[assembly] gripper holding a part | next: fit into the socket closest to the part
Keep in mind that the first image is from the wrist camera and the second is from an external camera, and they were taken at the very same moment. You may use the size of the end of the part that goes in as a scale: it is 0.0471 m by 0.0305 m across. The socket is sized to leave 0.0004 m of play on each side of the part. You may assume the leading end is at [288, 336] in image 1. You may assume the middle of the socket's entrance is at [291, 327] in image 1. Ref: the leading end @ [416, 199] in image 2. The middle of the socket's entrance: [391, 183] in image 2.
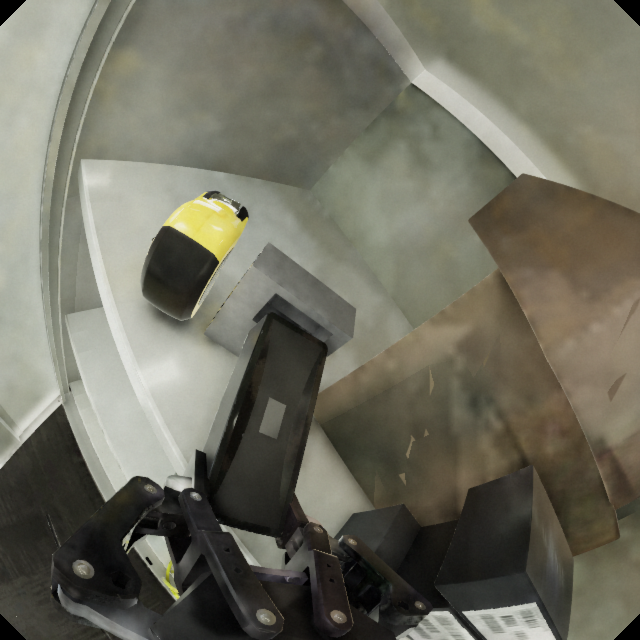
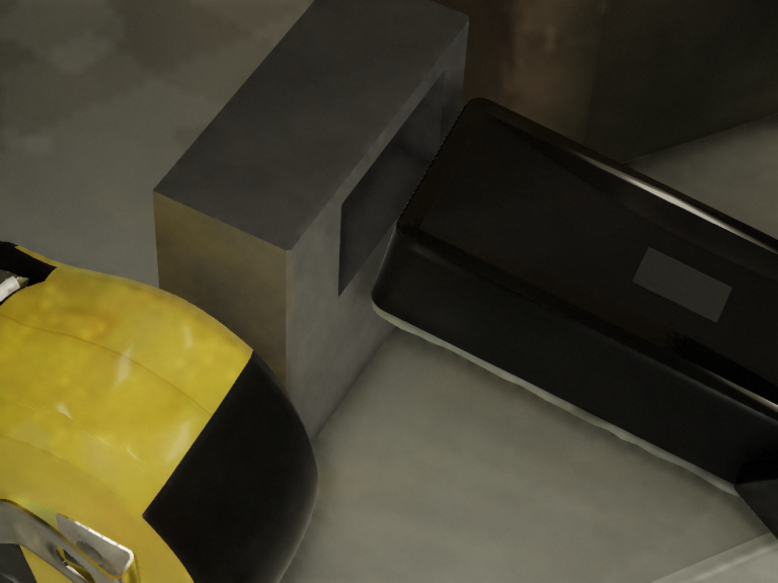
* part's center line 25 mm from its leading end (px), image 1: [278, 368]
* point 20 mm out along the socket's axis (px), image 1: [284, 347]
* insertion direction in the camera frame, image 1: [0.16, -0.63, 0.76]
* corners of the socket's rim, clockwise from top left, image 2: [445, 68], [437, 163], [337, 298], [340, 205]
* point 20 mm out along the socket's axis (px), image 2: [470, 217]
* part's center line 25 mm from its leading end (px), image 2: [516, 248]
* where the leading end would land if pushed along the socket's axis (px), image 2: [393, 189]
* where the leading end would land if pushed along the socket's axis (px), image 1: [290, 330]
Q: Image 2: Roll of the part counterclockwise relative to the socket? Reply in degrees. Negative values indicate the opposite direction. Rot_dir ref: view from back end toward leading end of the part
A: 0
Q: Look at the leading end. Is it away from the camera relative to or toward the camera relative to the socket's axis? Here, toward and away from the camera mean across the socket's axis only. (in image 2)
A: away
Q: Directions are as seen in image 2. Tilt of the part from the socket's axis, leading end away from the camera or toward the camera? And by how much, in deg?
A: 11 degrees toward
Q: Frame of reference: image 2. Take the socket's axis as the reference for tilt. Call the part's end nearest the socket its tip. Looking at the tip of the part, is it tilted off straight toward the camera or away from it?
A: Toward
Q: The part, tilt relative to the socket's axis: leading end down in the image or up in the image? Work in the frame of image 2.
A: up
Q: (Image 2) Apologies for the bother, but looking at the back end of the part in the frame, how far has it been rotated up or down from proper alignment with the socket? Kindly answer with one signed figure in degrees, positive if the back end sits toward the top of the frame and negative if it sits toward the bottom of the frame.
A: -3°
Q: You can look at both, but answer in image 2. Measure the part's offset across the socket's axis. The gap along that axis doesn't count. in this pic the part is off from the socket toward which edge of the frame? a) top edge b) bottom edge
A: b
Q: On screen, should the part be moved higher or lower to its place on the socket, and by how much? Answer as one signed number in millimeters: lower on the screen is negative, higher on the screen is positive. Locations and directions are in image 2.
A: +1.2 mm
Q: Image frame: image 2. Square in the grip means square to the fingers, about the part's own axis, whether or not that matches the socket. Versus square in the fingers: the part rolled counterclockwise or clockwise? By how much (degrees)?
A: 1 degree clockwise
